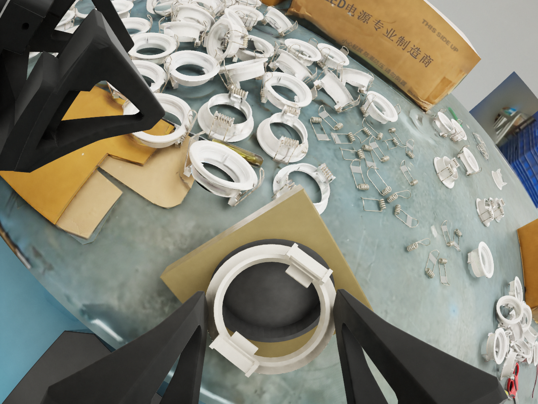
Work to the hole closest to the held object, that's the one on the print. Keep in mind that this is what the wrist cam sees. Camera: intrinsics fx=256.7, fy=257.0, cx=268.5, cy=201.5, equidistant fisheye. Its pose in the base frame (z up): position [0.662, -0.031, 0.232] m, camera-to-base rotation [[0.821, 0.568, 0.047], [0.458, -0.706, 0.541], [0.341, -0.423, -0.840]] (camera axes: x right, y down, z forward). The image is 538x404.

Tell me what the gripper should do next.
Swing the held object's rear end 36° away from the viewer, pivoting on its leading end. Move the held object 1 mm to the right and 9 mm away from the viewer. Then guide it straight in.
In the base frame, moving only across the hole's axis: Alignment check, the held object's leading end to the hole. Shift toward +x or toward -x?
+x
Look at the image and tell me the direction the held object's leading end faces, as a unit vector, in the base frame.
[0.26, 0.22, -0.94]
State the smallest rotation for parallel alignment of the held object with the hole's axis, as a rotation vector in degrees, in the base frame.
[29, 18, 12]
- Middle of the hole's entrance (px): (272, 297)
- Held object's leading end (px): (271, 309)
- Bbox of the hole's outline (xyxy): [215, 245, 328, 338]
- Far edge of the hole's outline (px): (275, 338)
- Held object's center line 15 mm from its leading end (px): (271, 310)
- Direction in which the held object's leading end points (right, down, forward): [-0.01, 0.39, 0.92]
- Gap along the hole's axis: 23 mm
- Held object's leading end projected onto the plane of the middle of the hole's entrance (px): (269, 284)
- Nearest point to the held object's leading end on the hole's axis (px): (274, 323)
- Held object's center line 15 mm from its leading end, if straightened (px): (272, 330)
